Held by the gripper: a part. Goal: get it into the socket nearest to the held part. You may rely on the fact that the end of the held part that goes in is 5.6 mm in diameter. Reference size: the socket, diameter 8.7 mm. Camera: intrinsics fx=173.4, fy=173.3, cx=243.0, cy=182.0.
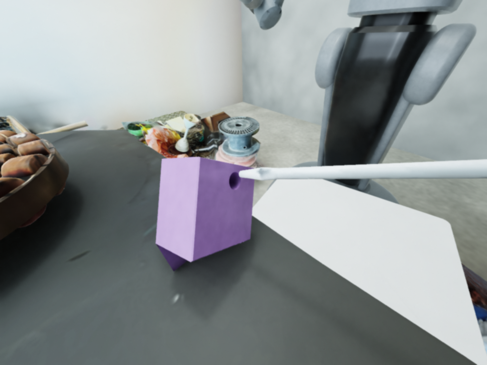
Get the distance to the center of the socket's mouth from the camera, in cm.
8.3 cm
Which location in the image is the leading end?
[240, 174]
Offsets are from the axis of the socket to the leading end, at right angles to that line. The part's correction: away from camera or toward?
Away from the camera.
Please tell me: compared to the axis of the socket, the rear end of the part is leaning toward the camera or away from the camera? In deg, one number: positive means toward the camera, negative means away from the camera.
-2
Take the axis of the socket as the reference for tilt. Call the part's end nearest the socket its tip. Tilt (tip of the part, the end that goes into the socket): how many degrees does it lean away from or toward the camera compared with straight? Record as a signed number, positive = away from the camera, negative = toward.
-2°
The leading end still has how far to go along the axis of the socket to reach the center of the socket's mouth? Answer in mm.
4.1 mm
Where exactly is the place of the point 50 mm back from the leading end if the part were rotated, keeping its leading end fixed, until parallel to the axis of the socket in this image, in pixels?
[378, 178]
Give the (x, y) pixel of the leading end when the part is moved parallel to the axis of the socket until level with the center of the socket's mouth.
[233, 173]
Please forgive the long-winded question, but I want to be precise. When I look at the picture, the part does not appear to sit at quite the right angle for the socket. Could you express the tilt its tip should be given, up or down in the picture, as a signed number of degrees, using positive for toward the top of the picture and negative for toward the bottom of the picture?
+3°
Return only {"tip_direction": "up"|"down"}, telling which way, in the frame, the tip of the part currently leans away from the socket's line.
{"tip_direction": "down"}
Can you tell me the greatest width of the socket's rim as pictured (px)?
18 px
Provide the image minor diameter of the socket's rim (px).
12 px
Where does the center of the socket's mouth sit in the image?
[235, 180]
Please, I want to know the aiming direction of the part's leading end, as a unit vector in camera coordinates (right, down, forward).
[-0.82, 0.00, 0.57]
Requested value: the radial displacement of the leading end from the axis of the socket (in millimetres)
3.5 mm
